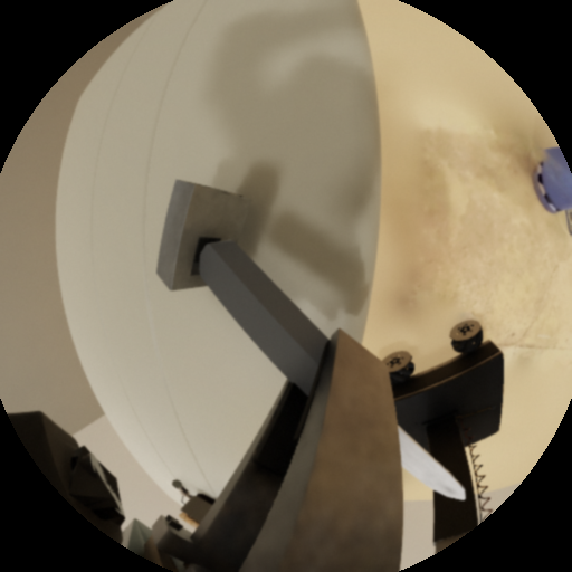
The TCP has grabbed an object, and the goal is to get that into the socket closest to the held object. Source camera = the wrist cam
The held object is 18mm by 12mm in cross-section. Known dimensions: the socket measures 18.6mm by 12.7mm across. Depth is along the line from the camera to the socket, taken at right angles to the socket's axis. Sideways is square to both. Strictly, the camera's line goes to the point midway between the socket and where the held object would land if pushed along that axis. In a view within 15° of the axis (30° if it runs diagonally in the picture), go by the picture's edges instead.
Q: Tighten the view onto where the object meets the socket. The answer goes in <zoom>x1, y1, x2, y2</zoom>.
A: <zoom>160, 210, 350, 400</zoom>
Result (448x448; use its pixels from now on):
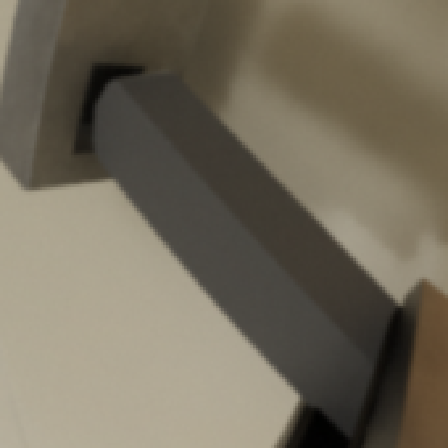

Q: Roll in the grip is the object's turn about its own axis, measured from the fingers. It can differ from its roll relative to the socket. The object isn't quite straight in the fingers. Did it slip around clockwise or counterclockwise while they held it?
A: It slipped around counterclockwise, 10.9 degrees.

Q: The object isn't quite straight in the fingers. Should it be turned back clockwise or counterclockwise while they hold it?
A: It should be turned back clockwise, 10.9 degrees.

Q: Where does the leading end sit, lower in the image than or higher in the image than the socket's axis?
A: higher

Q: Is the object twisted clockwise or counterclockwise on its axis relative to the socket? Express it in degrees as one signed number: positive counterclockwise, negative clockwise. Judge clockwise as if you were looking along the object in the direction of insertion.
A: +11.1

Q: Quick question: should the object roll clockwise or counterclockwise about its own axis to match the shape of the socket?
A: clockwise

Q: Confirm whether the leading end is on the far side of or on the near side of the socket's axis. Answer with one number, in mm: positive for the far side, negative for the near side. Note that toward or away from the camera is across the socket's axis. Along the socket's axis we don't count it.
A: -2

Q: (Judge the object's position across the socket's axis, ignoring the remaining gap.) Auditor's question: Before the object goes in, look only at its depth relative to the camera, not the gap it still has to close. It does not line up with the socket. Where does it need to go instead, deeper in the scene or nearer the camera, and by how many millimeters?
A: Deeper in the scene, 2 mm

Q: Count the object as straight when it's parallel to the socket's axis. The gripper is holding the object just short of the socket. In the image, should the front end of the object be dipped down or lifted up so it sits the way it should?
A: down

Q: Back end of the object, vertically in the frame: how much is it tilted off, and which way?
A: 11.2°, down

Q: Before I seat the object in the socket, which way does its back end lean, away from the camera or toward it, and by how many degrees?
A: Away from the camera, by 9.5 degrees.
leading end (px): [121, 100]
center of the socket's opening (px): [108, 109]
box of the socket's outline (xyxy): [72, 63, 145, 154]
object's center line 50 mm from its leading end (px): [304, 306]
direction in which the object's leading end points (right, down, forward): [-0.68, -0.67, 0.30]
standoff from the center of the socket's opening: 4 mm
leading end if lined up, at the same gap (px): [120, 118]
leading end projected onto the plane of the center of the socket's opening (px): [109, 92]
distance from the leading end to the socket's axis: 4 mm
